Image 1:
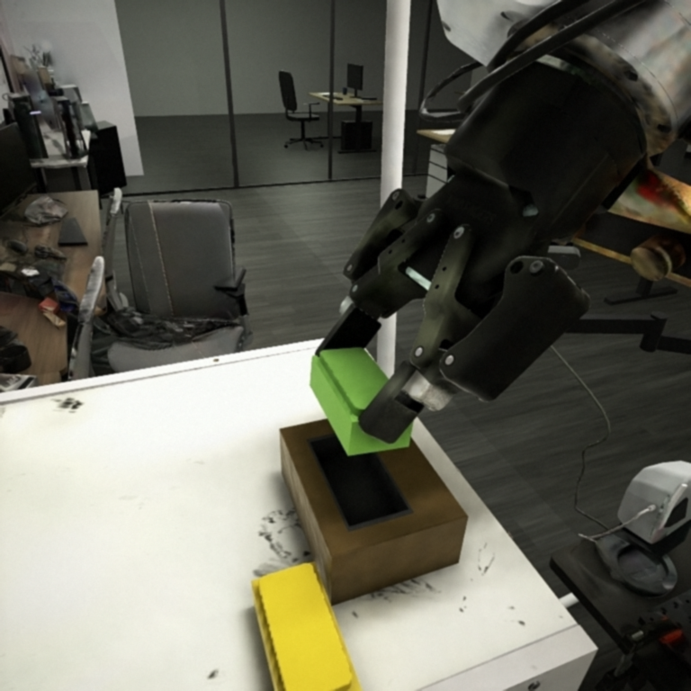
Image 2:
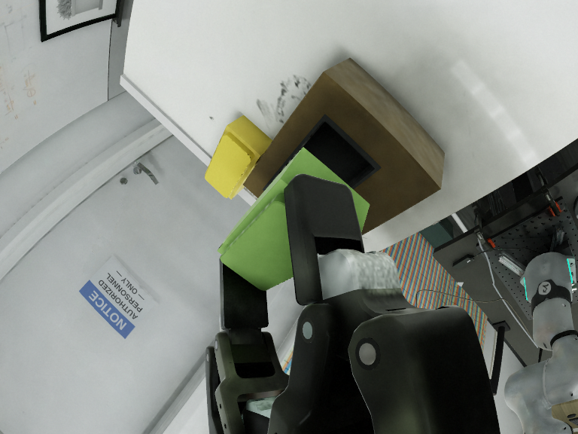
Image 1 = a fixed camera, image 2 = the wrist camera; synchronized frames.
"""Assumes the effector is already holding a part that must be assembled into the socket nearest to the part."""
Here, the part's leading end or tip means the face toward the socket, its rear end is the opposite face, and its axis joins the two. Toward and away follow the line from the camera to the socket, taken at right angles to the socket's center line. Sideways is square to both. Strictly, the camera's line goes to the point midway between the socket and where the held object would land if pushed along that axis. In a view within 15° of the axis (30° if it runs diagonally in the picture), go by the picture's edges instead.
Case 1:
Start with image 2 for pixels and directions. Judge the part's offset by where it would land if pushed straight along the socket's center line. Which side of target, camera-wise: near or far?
Near.
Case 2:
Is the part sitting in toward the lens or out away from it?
in
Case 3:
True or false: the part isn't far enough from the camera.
True
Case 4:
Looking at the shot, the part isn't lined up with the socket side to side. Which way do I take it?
Left
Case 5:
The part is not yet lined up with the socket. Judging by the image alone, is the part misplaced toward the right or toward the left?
Toward the right
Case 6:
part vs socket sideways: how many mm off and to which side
2.6 mm, right
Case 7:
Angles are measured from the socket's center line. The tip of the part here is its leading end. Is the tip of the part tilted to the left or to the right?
The tip is tilted to the left.
